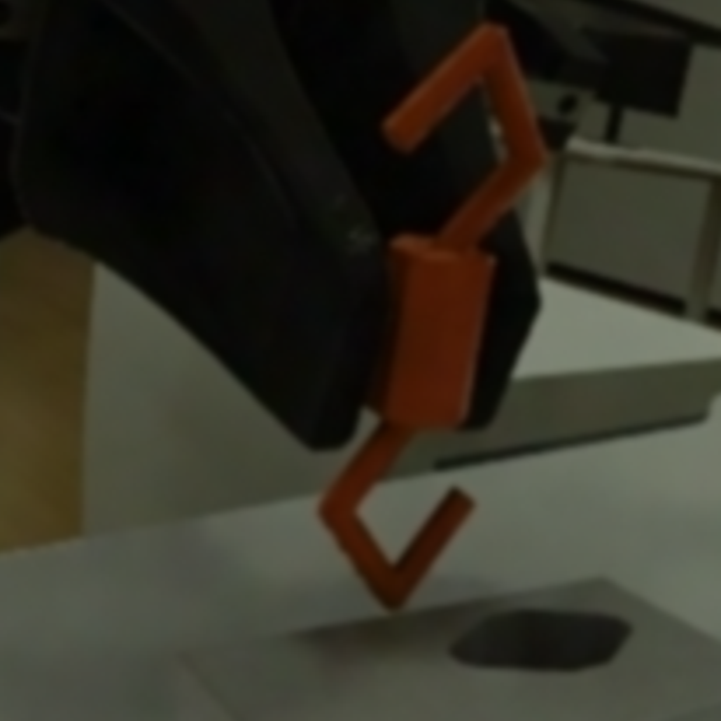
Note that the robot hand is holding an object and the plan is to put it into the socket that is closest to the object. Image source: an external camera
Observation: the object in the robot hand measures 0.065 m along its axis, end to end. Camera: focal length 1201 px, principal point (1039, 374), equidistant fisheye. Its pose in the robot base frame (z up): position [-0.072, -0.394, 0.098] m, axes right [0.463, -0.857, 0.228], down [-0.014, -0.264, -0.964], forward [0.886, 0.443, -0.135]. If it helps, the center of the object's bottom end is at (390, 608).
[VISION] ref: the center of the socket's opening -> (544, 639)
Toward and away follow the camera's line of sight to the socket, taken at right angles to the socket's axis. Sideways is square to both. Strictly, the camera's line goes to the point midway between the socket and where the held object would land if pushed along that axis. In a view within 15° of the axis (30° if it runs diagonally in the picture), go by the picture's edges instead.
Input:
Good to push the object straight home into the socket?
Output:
No. Swing the object's top 3 degrees farther from the camera, pivoting on its bottom. Shift the object 19 mm right. Then guide it straight in.
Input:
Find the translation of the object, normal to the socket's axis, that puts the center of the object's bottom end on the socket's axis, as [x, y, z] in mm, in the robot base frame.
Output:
[15.9, -9.9, 0.0]
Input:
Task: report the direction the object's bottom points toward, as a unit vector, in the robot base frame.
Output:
[0.00, 0.06, -1.00]
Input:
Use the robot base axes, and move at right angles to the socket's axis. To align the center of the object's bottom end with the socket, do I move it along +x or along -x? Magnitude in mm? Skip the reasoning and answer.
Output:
+x, 16 mm
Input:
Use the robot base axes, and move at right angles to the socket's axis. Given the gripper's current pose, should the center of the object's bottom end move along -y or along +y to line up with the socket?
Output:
-y
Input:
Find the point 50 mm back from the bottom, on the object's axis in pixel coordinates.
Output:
(459, 169)
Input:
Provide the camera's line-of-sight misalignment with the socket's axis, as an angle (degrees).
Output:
65 degrees
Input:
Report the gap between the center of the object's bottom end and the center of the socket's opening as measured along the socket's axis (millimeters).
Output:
2 mm
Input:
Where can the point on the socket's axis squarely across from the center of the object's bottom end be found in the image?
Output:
(546, 621)
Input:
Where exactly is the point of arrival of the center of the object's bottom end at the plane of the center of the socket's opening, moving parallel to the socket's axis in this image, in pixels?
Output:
(389, 627)
